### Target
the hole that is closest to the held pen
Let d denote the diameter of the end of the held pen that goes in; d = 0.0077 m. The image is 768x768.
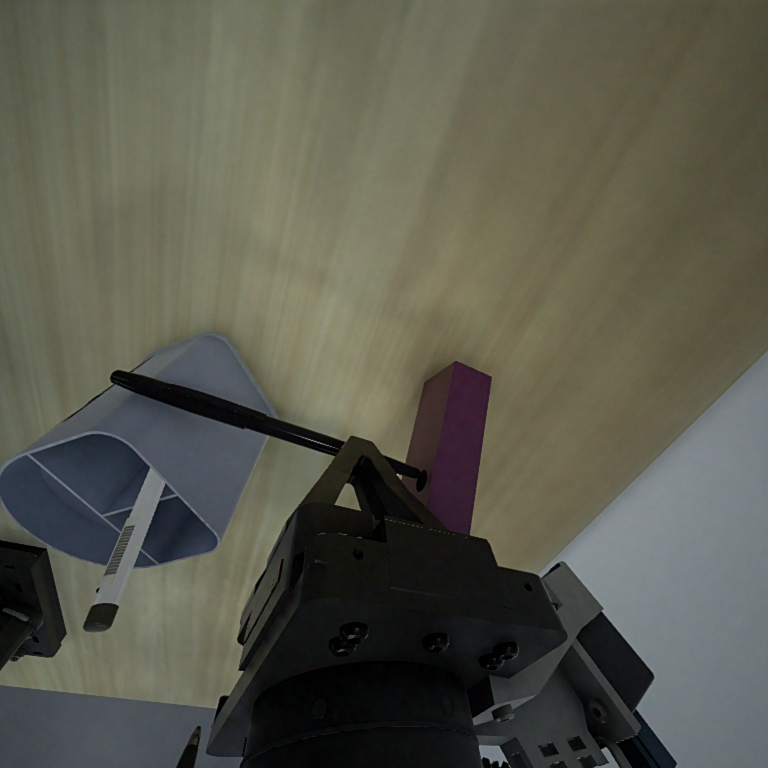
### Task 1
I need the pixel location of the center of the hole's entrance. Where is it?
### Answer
(421, 480)
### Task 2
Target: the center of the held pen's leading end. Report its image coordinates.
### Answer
(419, 474)
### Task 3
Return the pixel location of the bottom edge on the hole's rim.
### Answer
(418, 491)
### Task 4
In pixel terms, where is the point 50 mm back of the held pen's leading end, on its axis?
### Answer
(332, 446)
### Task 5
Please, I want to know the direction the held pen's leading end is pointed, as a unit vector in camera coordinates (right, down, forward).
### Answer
[0.91, 0.35, 0.23]
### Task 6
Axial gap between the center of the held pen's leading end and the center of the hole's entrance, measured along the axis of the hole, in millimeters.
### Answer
1.5 mm
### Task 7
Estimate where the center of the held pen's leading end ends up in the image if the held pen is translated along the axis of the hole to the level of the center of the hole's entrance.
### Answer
(421, 475)
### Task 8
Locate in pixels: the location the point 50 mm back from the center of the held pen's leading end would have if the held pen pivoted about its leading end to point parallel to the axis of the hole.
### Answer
(332, 444)
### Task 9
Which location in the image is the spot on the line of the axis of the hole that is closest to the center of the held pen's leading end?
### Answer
(419, 480)
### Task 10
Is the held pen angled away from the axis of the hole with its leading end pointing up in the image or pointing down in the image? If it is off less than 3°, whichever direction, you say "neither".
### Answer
neither
